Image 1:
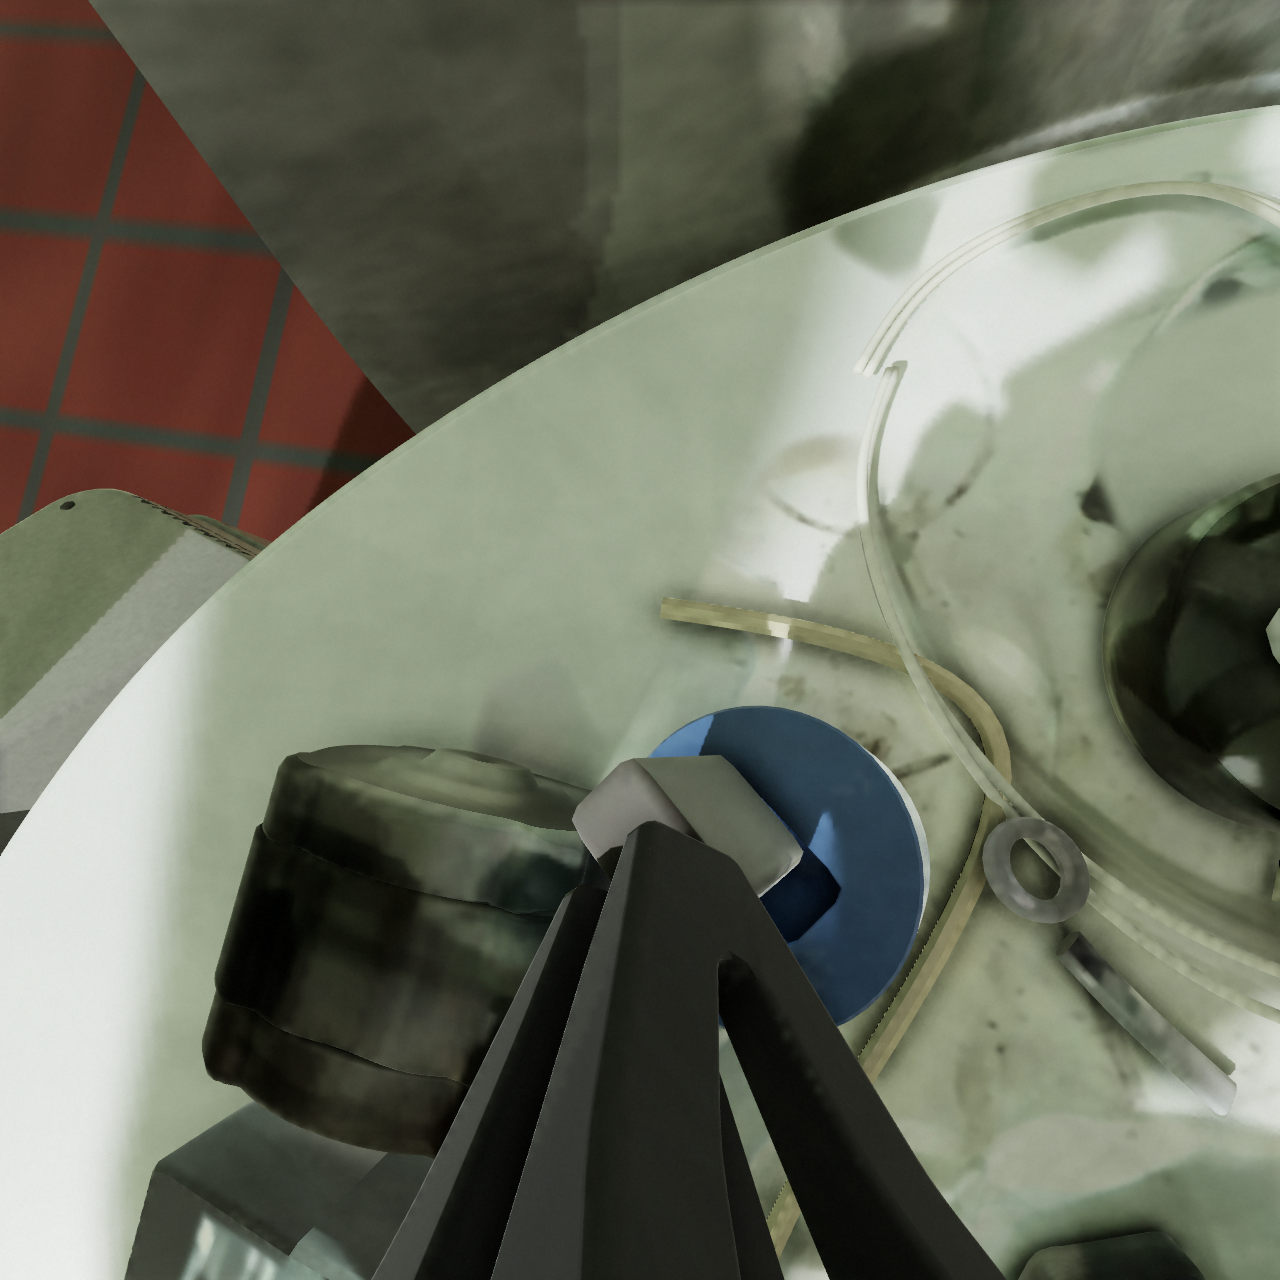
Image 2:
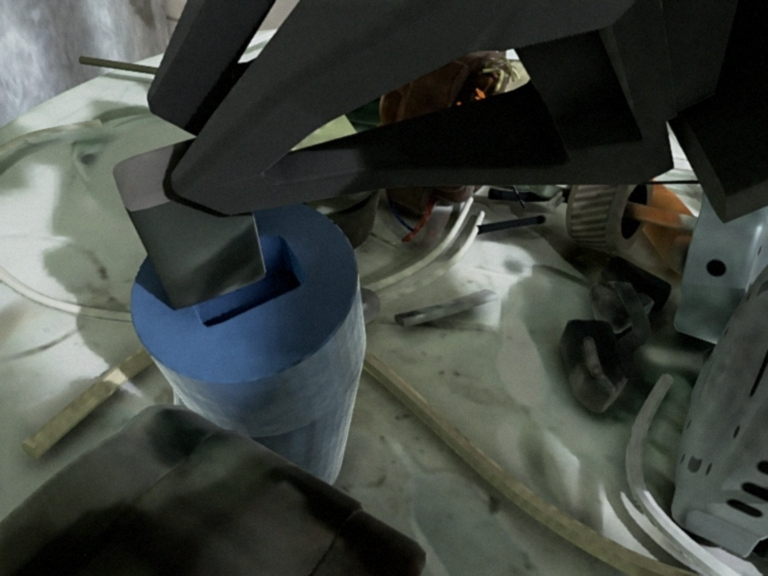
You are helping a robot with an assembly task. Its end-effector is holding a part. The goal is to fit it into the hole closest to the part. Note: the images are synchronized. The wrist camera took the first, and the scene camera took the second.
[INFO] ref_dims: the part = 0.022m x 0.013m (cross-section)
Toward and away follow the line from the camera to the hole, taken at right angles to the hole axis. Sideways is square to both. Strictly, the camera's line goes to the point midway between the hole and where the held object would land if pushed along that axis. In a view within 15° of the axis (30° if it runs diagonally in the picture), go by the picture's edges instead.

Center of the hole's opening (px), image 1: (752, 862)
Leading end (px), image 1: (737, 824)
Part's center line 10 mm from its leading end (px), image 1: (717, 831)
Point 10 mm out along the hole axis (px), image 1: (735, 866)
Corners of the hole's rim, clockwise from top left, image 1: (734, 768), (848, 890), (772, 964), (667, 838)
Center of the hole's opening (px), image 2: (244, 279)
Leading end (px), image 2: (214, 276)
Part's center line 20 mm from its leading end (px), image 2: (196, 222)
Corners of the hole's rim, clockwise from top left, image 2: (178, 277), (280, 232), (311, 281), (204, 331)
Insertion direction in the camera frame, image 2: [0.04, 0.57, 0.82]
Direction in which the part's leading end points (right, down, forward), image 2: [-0.04, 0.53, 0.84]
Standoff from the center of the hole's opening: 1.9 mm
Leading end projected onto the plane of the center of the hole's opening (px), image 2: (217, 280)
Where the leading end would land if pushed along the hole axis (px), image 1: (740, 824)
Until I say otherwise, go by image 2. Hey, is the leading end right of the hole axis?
No
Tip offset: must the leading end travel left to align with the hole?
No
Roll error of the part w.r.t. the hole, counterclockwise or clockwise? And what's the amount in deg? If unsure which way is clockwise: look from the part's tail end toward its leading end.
3° clockwise
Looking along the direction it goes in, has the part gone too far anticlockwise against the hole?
No
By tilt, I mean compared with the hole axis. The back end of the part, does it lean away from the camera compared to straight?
No
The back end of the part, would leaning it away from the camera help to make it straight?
Yes
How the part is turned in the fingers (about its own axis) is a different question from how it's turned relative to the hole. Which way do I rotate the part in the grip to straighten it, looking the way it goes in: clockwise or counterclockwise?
clockwise
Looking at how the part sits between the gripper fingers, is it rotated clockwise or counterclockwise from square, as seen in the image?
Counterclockwise
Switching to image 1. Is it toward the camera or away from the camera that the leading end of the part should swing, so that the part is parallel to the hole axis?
Away
